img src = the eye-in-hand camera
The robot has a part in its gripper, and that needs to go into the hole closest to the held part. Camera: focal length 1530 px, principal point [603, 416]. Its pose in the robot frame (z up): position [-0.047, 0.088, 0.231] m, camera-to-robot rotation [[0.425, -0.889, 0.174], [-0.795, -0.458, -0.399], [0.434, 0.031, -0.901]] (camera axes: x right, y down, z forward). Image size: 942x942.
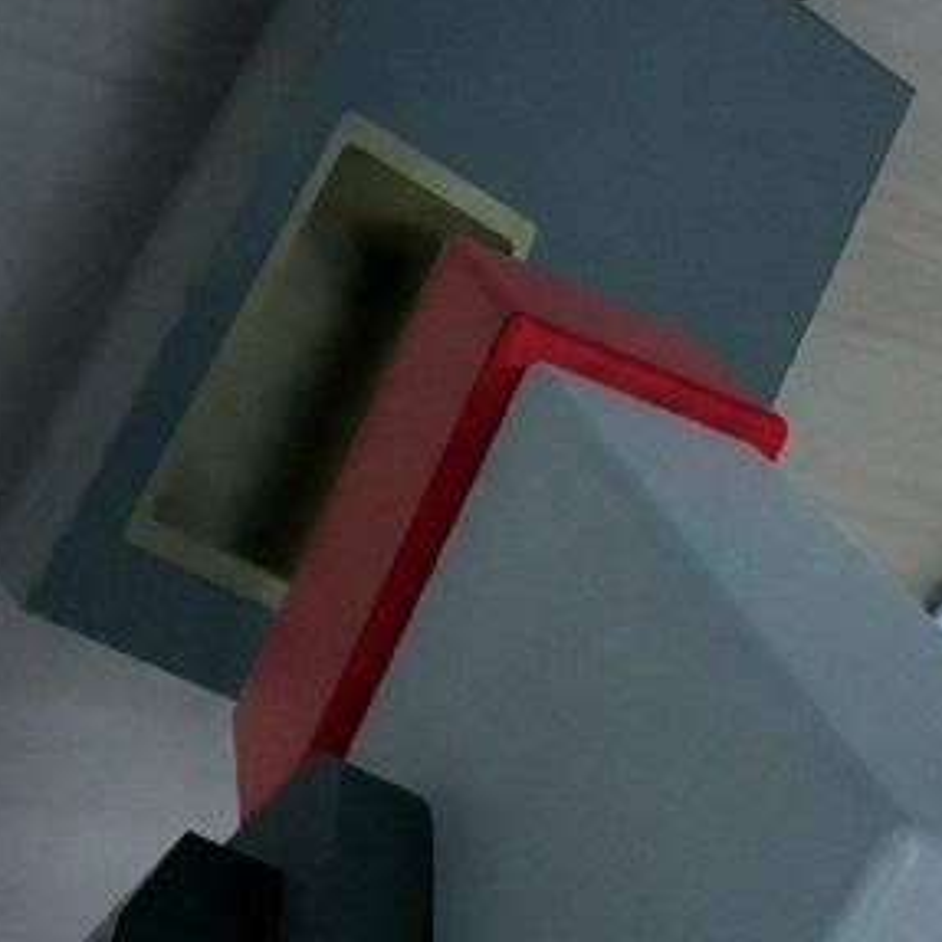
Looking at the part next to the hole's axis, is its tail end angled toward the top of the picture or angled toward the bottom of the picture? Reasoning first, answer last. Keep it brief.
Leading end at [455, 524]
30 mm back along its center line: [555, 746]
If it were straight, that would be at [654, 578]
The difference has a component of 180.1 px toward the bottom of the picture
At about 19.29 px/mm, that's 180.1 / 19.29 = 9.3 mm
Its tail end leans asin(9.3 / 30) = 18° that way, so its leading end points toward the top of the picture
Final answer: down

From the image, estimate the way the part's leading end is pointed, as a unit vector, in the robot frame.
[0.33, -0.01, -0.94]

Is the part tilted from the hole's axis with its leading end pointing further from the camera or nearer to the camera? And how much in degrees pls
further, 7 degrees

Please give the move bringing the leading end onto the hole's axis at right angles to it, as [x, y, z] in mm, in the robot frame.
[10.5, 2.3, 0.0]

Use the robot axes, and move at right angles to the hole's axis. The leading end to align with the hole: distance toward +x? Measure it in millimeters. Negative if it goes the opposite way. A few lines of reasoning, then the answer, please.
Move toward the bottom of the picture ≈ -10.6 mm, along [-0.94, -0.33, 0.00]
Move further from the camera ≈ 1.3 mm, along [0.33, -0.94, 0.00]
x: -10.6 × -0.94 + 1.3 × 0.33 = 10.4 mm
Final answer: 10.4

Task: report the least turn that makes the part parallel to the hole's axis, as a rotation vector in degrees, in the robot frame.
[0, 19, 0]

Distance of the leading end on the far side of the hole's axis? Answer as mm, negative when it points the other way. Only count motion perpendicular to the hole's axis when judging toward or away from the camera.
-1.3

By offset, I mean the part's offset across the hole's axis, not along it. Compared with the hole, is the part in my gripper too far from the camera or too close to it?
It's too close to the camera.

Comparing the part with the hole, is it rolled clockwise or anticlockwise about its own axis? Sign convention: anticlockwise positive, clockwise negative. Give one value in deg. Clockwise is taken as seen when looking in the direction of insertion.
8

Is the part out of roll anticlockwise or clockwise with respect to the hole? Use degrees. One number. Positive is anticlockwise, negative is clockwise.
8
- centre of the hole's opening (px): [341, 373]
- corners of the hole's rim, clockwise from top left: [347, 139], [517, 244], [336, 606], [147, 516]
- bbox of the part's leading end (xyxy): [226, 227, 684, 784]
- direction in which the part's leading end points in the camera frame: [-0.26, -0.32, 0.91]
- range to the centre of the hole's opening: 14.4 cm
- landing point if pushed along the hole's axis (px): [311, 485]
